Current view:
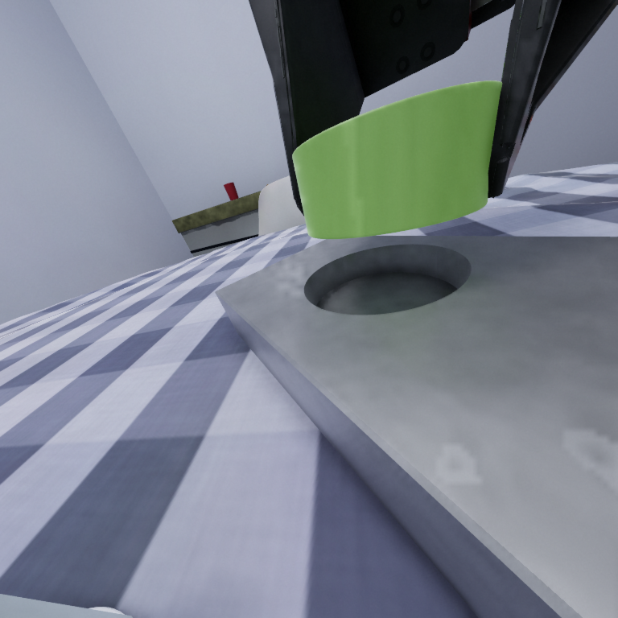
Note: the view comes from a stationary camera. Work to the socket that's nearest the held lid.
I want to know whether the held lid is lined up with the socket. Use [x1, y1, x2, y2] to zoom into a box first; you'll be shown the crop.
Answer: [220, 80, 580, 440]
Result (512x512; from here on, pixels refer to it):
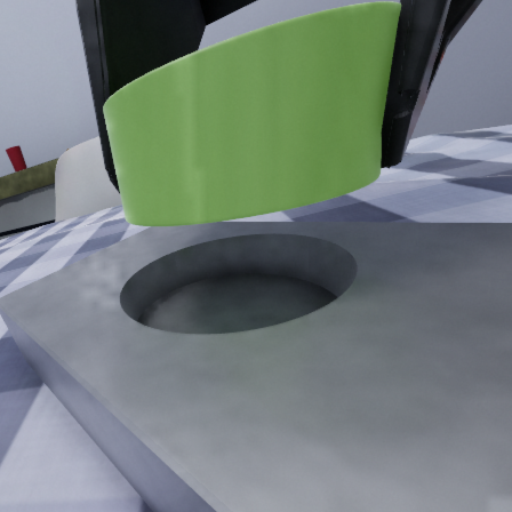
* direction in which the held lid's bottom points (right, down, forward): [0.21, 0.86, 0.46]
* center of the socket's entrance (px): (222, 272)
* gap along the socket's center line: 16.9 mm
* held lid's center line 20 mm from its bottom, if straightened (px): (225, 85)
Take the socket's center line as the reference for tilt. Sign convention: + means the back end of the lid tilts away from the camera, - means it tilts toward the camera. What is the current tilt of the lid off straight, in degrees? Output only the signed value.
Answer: +3
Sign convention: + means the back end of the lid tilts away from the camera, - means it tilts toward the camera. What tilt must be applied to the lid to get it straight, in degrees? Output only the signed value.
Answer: -3
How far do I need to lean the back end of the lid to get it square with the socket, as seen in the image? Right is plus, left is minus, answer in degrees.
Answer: -3°
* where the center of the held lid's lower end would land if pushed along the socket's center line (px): (240, 266)
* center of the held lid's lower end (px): (234, 196)
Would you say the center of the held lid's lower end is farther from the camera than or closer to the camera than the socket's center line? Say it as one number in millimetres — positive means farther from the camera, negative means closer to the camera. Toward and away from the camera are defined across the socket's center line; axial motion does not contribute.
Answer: 1.8
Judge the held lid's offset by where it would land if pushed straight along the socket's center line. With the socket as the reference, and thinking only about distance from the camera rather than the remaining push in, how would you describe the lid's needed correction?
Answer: Closer to the camera
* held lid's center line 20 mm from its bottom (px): (230, 85)
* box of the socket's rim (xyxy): [120, 233, 356, 334]
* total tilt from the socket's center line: 4°
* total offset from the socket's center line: 4.7 mm
